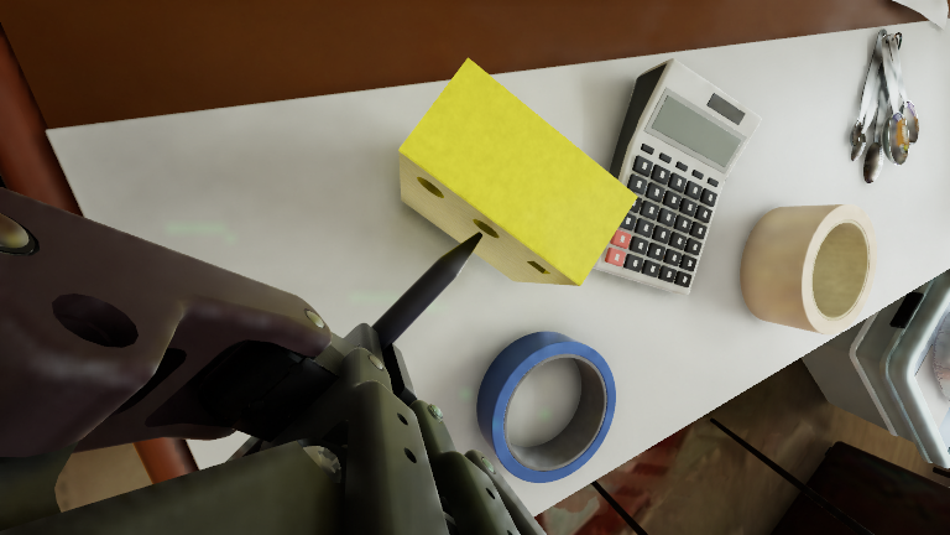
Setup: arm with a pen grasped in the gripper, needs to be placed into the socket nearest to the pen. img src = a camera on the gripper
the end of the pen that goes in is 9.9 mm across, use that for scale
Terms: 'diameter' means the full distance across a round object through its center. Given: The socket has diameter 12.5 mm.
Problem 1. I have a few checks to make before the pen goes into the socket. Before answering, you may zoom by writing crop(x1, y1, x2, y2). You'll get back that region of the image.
crop(390, 210, 520, 340)
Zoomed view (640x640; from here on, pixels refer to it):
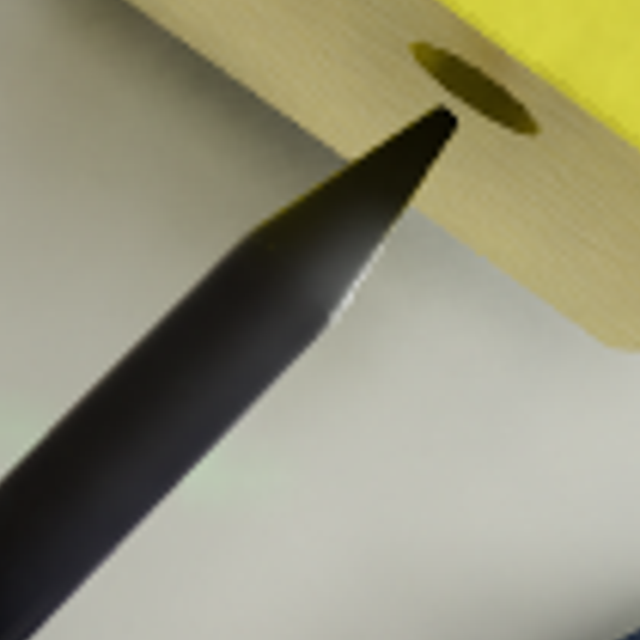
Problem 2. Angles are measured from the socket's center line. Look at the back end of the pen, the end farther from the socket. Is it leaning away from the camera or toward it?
Toward it
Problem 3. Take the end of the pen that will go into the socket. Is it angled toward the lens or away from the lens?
Away from the lens
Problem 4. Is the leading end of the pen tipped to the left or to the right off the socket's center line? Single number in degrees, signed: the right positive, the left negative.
9
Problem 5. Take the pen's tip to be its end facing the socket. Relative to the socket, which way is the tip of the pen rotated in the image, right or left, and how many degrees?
Right, 9 degrees
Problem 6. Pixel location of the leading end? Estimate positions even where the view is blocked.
[447, 115]
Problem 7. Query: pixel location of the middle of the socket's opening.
[474, 89]
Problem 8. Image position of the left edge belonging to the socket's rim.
[409, 43]
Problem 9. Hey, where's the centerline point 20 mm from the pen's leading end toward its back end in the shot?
[279, 288]
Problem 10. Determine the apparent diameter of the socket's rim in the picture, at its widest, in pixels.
159
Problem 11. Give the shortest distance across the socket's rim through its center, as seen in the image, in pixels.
36
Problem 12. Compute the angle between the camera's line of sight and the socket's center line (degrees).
77
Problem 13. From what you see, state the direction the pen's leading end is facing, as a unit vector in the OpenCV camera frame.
[0.66, -0.70, 0.27]
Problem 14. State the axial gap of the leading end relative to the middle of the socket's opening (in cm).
0.2
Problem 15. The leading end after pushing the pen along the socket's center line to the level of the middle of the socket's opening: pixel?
[463, 92]
